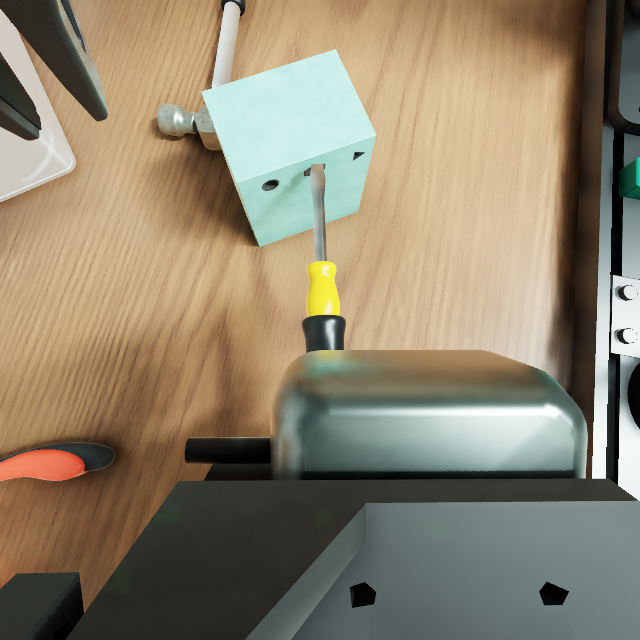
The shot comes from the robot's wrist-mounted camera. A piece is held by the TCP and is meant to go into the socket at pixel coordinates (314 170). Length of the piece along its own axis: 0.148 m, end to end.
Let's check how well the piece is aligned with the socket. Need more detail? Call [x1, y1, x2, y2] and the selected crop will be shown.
[270, 120, 400, 250]
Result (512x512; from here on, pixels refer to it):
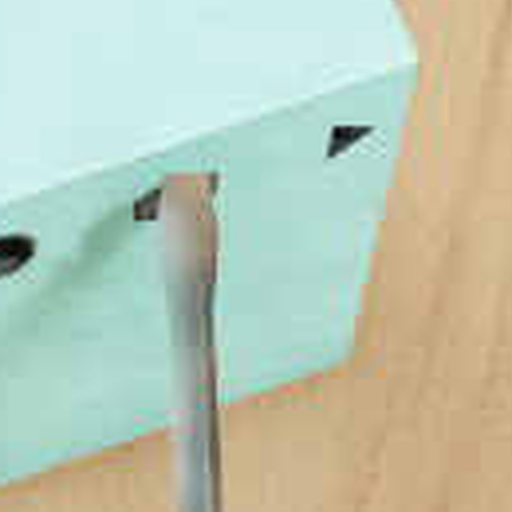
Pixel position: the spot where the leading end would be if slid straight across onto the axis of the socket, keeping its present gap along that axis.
(187, 224)
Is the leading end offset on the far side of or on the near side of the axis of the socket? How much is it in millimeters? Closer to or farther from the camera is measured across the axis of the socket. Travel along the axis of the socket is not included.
Near side, 9.8 mm
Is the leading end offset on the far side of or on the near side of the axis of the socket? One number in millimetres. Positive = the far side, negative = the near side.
-9.8
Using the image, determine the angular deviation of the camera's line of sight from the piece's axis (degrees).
57.7 degrees
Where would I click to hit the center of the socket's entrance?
(175, 197)
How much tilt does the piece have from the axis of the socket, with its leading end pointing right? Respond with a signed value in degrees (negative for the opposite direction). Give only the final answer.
19.1
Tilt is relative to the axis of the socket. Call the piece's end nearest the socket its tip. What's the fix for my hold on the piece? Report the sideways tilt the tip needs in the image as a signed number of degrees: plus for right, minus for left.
-19.1°
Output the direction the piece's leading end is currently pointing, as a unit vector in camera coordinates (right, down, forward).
[-0.04, -0.98, 0.18]
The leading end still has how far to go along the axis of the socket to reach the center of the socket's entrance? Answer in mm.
3.8 mm
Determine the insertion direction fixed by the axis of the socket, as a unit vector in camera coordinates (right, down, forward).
[-0.37, -0.91, 0.18]
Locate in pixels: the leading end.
(185, 175)
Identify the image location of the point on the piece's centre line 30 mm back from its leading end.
(195, 431)
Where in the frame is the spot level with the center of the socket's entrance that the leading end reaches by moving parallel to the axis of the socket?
(172, 146)
